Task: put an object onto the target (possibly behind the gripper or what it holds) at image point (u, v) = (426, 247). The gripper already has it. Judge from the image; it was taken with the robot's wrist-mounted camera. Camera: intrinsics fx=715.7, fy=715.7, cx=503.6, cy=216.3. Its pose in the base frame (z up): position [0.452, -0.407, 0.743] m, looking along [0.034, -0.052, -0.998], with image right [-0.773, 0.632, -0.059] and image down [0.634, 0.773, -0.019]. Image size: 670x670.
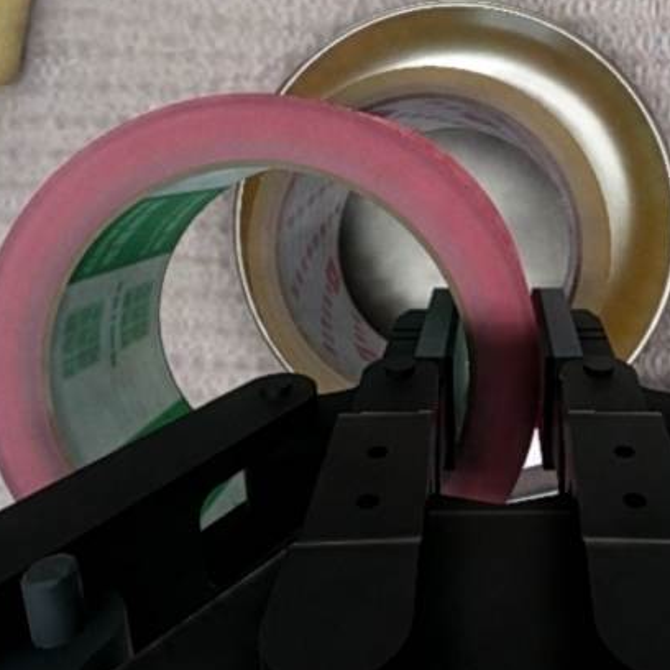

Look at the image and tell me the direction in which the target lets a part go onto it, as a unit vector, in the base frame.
[0.00, 0.00, -1.00]

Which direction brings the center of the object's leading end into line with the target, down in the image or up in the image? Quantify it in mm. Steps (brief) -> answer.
Leading end at [318, 319], target at [426, 247]
Gap along the axis ≈ 7.4 mm
Pushed straight on, it lands at [327, 315]
Its miss has a component of 68.2 px down in the image
Scale that way ≈ 4.0 px/mm
Offset = 68.2 / 4.0 = 17.0 mm
Answer: Up, 17.0 mm

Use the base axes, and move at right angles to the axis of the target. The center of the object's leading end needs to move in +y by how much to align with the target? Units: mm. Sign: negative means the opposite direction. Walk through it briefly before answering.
Move right ≈ 25.0 mm, along [-0.77, 0.63, 0.00]
Move down in the image ≈ -17.1 mm, along [0.63, 0.77, 0.00]
y: 25.0 × 0.63 + -17.1 × 0.77 = 2.6 mm
Answer: 2.6

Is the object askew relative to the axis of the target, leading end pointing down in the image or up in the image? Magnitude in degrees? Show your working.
Leading end at [318, 319]
30 mm back along its center line: [282, 354]
If it were straight, that would be at [270, 337]
The difference has a component of 16.9 px down in the image
At about 5.03 px/mm, that's 16.9 / 5.03 = 3.4 mm
Its tail end leans asin(3.4 / 30) = 7° that way, so its leading end points up in the image
Answer: Up, 7°

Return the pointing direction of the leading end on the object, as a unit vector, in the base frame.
[-0.01, -0.14, -0.99]

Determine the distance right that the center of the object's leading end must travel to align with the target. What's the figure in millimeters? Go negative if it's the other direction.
25.0

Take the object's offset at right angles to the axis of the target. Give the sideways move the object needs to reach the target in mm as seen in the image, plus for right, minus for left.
+25.0 mm

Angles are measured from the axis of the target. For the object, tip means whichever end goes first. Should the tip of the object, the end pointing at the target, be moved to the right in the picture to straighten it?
Yes

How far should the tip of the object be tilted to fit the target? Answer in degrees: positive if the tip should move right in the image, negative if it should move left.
+4°

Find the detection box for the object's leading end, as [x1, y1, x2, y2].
[105, 108, 527, 518]

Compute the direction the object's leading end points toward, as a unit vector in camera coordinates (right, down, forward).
[-0.02, -0.09, 1.00]

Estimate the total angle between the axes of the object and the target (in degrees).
8°
